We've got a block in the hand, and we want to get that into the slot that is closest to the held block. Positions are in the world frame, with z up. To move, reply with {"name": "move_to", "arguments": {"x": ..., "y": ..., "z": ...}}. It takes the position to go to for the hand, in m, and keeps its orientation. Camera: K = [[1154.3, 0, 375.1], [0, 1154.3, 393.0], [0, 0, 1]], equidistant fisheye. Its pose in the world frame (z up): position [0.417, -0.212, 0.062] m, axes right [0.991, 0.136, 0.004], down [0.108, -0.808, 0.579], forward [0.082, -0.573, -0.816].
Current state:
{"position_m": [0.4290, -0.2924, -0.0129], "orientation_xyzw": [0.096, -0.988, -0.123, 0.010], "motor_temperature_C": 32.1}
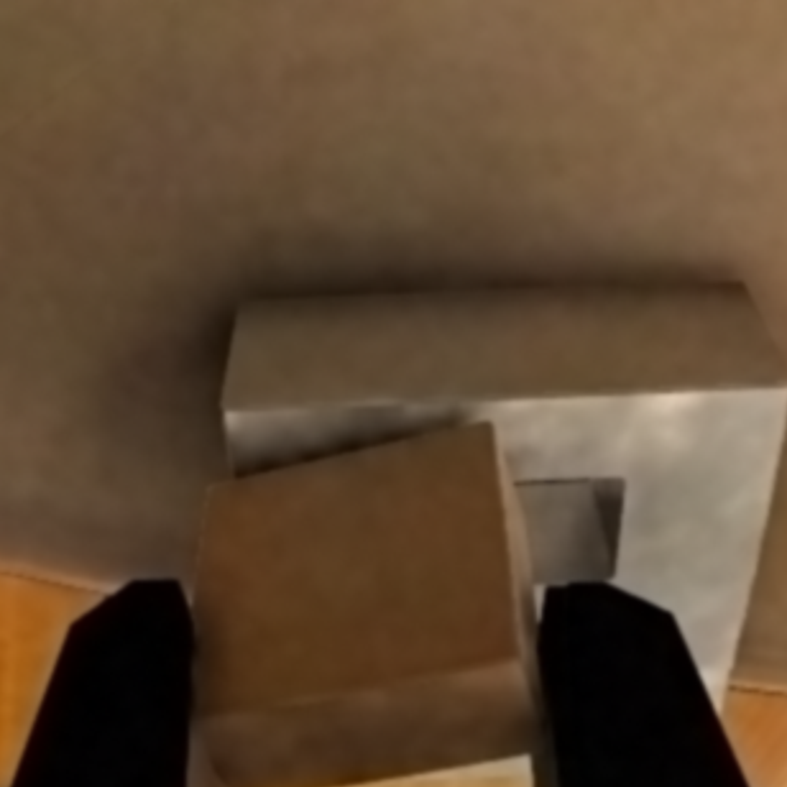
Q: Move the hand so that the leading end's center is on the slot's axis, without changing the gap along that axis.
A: {"name": "move_to", "arguments": {"x": 0.4418, "y": -0.2978, "z": -0.0129}}
